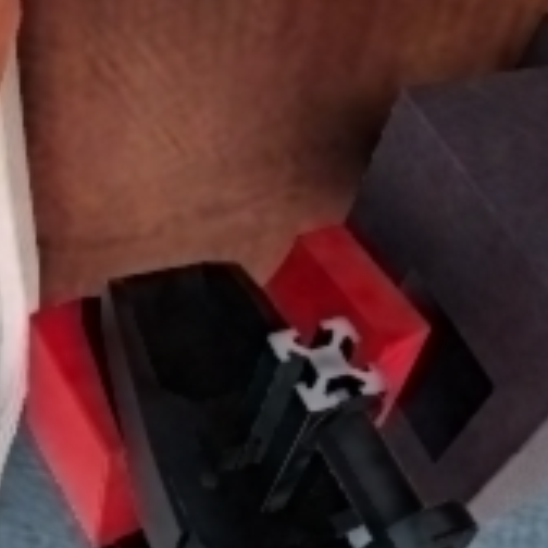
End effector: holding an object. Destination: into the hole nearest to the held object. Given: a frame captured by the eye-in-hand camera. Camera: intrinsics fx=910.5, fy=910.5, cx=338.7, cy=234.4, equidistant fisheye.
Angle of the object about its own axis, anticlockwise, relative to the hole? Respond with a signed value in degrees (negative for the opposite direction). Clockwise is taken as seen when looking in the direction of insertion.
6

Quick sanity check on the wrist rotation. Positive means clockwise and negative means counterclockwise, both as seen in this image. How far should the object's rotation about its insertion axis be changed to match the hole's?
6°

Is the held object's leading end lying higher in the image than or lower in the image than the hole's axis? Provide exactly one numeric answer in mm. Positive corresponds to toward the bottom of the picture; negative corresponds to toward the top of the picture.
-11.3

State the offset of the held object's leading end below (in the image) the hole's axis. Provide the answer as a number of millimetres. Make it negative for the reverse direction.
-11.3

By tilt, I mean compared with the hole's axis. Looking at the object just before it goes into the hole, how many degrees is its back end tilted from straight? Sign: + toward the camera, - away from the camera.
+5°

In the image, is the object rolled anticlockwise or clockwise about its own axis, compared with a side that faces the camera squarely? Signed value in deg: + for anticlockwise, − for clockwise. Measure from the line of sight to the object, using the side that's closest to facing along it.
30

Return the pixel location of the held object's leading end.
(362, 326)

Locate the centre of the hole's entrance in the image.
(424, 368)

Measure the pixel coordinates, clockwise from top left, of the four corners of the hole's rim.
(412, 264), (495, 388), (434, 464), (364, 351)

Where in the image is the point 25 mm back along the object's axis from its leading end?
(248, 368)

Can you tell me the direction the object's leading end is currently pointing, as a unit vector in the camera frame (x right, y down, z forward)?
[0.78, -0.23, 0.58]

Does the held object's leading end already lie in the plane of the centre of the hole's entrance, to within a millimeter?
no

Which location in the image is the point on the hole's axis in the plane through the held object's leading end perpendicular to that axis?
(379, 385)

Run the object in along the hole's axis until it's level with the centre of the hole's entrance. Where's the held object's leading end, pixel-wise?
(407, 311)

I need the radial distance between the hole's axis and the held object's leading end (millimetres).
11.4

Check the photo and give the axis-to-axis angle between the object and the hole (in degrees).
5
